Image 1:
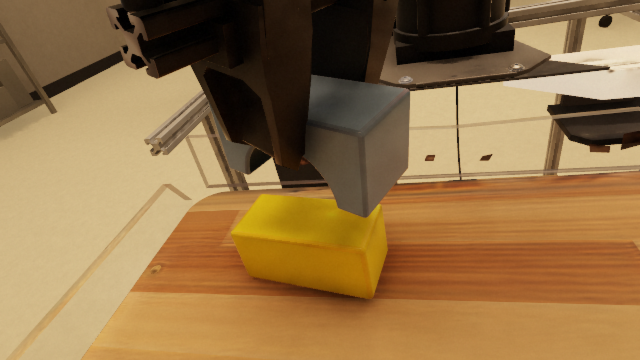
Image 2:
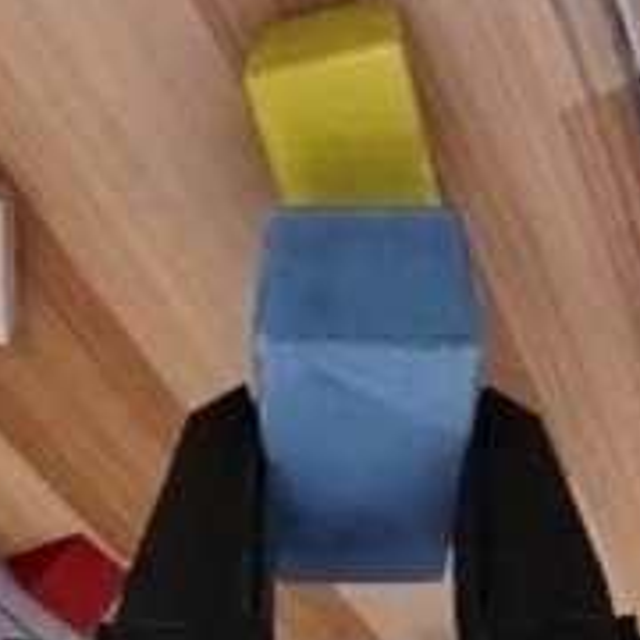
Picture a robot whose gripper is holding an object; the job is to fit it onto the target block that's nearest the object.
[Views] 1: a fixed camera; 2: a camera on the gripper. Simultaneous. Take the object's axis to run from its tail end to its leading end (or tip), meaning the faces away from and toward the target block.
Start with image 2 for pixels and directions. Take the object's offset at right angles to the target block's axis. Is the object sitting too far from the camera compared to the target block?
Yes
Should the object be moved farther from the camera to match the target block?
No
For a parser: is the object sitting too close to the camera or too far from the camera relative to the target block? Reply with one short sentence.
It is too far from the camera.
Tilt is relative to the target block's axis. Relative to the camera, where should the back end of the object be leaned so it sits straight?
Toward the camera
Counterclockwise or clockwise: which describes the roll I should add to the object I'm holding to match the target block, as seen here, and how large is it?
Counterclockwise, 14°.
